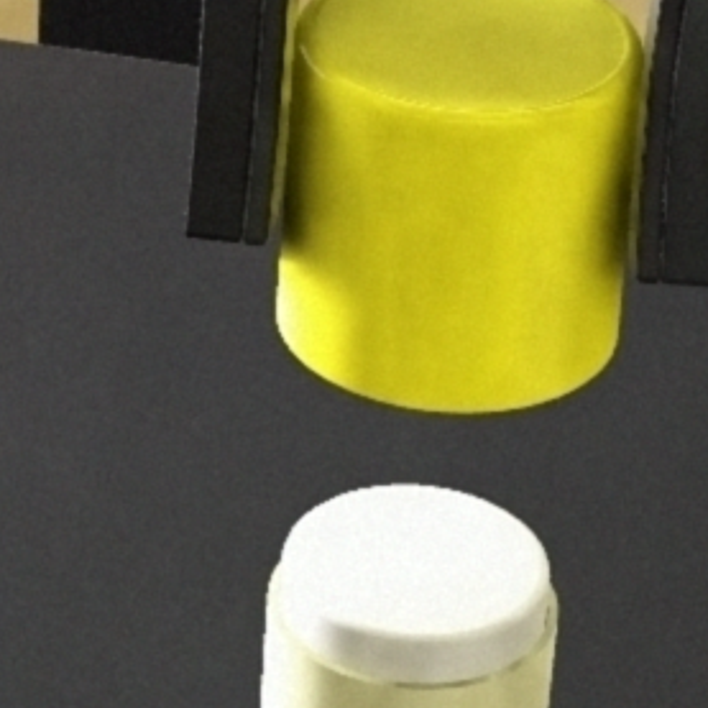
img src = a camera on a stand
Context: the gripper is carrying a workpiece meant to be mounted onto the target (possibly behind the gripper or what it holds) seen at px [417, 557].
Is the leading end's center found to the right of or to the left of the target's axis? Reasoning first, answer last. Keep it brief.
Leading end at [447, 321], target at [417, 557]
Gap along the axis ≈ 27.0 mm
Pushed straight on, it lands at [425, 567]
Its miss has a component of 9.3 px to the right
Scale that way ≈ 10.85 px/mm
Offset = 9.3 / 10.85 = 0.9 mm
Answer: right
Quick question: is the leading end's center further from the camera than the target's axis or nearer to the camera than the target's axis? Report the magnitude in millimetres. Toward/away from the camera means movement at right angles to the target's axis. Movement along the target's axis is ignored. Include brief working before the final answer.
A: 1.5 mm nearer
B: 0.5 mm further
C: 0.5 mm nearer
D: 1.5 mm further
Leading end at [447, 321], target at [417, 557]
Gap along the axis ≈ 27.0 mm
Pushed straight on, it lands at [425, 567]
Its miss has a component of 9.4 px nearer to the camera
Scale that way ≈ 6.34 px/mm
Offset = 9.4 / 6.34 = 1.5 mm
Answer: A
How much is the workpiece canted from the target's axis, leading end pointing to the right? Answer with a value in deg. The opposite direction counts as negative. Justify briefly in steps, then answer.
Leading end at [447, 321]
20 mm back along its center line: [462, 124]
If it were straight, that would be at [464, 127]
The difference has a component of 1.8 px to the left
At about 11.58 px/mm, that's 1.8 / 11.58 = 0.2 mm
Its top leans asin(0.2 / 20) = 1° that way, so its leading end points to the right
Answer: 1
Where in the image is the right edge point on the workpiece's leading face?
[617, 335]
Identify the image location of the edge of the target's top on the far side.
[423, 480]
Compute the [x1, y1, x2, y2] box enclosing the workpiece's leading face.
[276, 235, 617, 413]
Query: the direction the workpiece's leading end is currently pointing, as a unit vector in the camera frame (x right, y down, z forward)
[-0.06, 0.84, 0.54]
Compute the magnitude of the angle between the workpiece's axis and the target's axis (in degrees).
1
